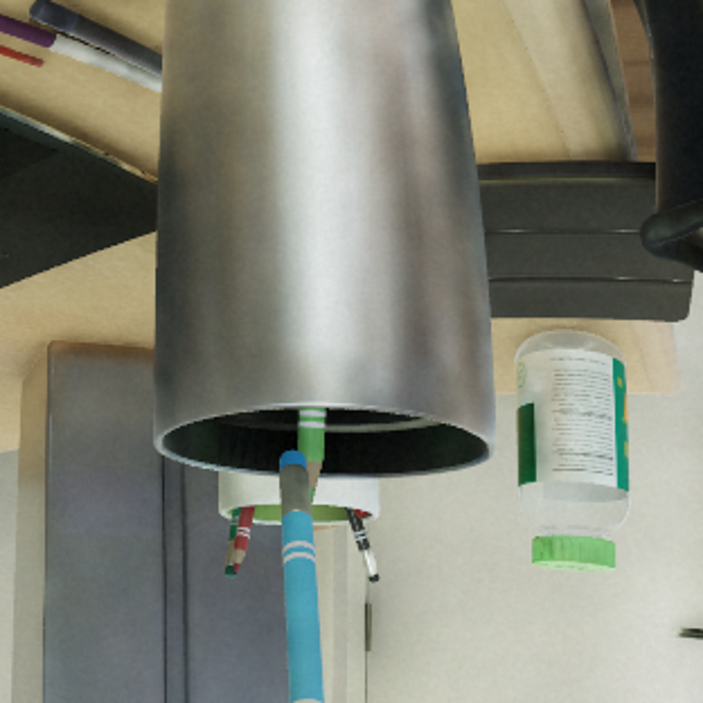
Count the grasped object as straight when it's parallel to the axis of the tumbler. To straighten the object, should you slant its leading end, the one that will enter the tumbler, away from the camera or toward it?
toward

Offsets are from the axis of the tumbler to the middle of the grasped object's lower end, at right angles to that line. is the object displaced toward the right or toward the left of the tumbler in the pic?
toward the left

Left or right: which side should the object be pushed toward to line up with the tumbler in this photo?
right

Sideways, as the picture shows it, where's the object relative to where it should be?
Too far left

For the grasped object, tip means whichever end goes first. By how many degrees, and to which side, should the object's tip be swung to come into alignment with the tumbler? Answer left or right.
3 degrees, right
